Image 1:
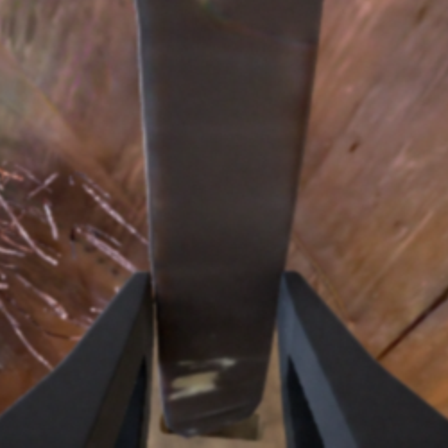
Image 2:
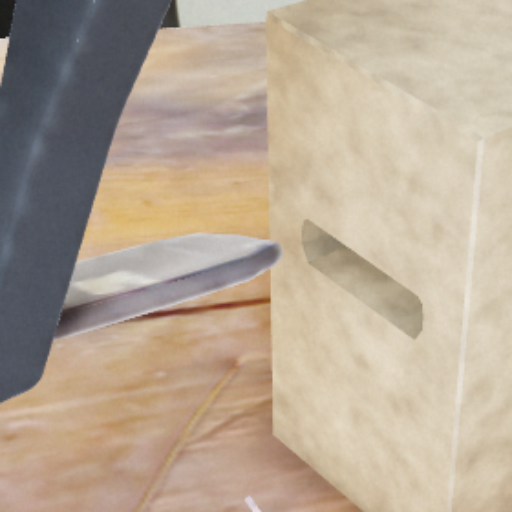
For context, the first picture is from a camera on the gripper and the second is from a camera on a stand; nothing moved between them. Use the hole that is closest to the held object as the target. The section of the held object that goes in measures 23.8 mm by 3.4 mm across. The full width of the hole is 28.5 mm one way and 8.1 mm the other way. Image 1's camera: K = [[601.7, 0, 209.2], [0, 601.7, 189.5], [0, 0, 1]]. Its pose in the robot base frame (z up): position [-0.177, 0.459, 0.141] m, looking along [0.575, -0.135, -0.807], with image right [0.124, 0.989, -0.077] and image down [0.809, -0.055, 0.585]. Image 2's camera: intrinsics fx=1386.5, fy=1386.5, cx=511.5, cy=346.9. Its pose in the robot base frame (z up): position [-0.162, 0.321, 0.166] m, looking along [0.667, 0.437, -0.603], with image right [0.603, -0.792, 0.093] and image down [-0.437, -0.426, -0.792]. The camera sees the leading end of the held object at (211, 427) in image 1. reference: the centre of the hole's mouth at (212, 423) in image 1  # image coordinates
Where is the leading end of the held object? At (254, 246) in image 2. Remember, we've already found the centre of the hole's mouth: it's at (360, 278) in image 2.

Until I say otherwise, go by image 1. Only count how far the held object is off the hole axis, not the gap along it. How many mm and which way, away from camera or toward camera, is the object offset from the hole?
12.9 mm toward the camera.
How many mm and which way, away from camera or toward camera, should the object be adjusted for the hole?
12.9 mm away from the camera.
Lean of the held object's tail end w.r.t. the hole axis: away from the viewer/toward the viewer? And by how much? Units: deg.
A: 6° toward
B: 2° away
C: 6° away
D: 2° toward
A
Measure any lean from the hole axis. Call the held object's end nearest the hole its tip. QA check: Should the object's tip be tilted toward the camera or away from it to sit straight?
The tip should be tilted 6° toward the camera.
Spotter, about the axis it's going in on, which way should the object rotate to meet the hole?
Clockwise
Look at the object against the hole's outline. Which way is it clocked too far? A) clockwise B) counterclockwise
B
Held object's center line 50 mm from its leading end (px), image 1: (216, 294)
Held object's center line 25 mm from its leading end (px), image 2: (89, 293)
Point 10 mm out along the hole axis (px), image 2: (306, 302)
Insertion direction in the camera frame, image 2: [0.71, -0.37, 0.60]
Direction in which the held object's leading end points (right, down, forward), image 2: [0.70, -0.28, 0.66]
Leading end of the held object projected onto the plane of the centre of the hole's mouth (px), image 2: (360, 203)
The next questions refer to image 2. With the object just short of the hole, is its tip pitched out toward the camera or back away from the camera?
Back away from the camera
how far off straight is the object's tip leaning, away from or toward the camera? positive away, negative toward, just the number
+4°
